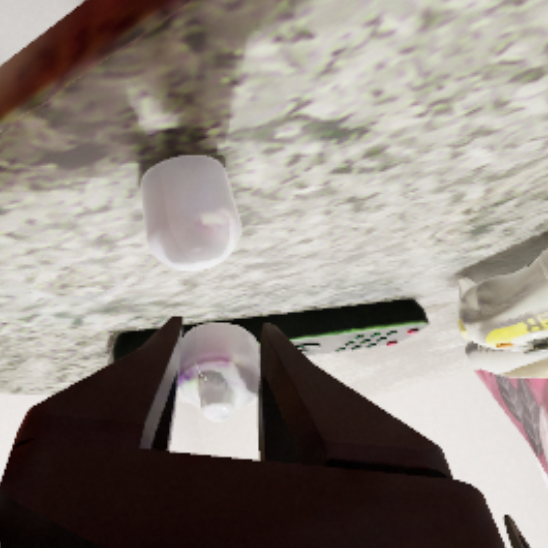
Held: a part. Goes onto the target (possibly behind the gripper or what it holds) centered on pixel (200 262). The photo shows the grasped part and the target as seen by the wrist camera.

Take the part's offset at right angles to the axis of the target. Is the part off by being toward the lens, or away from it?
Toward the lens, 5 mm.
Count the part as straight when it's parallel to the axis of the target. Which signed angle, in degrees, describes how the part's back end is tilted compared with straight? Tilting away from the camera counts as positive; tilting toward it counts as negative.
-29°
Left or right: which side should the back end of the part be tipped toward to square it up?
Right
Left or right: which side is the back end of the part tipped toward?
Left
